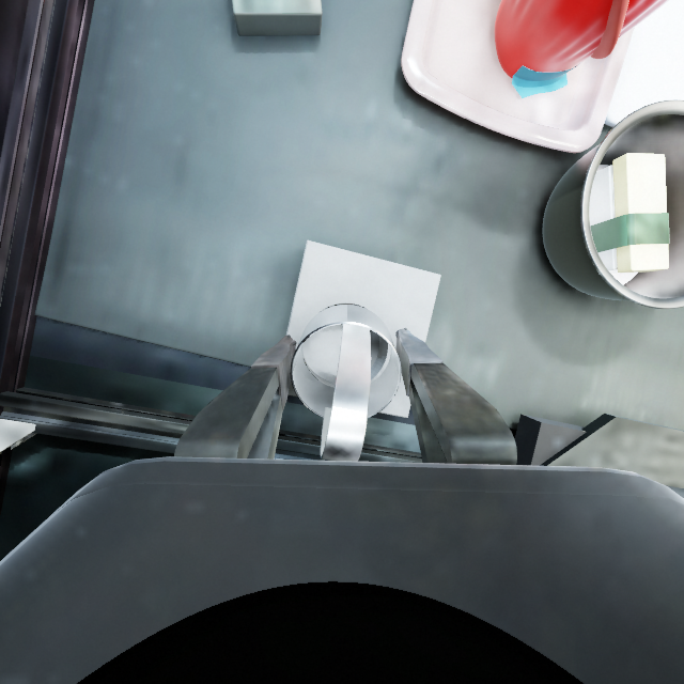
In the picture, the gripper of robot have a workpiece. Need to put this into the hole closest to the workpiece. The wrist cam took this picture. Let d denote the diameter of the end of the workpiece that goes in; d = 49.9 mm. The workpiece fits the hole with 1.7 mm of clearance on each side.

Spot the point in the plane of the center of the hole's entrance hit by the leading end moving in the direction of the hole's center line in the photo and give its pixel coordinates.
[339, 345]
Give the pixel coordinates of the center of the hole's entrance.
[346, 346]
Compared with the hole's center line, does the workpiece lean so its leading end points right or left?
right
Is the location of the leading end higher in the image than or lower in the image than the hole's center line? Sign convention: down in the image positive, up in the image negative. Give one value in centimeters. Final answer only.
-0.05
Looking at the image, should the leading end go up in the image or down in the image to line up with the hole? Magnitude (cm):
down, 0.05 cm
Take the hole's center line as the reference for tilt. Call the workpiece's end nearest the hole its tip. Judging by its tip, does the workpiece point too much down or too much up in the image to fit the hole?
up
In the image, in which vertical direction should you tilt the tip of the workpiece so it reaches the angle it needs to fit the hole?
Down
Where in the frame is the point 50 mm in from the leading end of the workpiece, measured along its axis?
[344, 395]
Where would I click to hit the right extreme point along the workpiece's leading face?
[392, 351]
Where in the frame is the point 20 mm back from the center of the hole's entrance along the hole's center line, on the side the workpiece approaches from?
[351, 349]
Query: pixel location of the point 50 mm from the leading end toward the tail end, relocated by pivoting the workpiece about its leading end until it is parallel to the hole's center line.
[364, 360]
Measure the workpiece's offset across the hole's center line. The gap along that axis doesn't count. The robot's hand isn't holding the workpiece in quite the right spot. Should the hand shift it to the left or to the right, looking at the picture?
It should shift it to the right.
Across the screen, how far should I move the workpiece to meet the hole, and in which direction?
3.8 mm to the right
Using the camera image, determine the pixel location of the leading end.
[346, 349]
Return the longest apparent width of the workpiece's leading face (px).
93 px
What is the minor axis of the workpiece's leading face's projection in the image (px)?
86 px
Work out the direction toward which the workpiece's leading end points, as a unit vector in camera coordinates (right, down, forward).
[0.02, -0.35, 0.94]
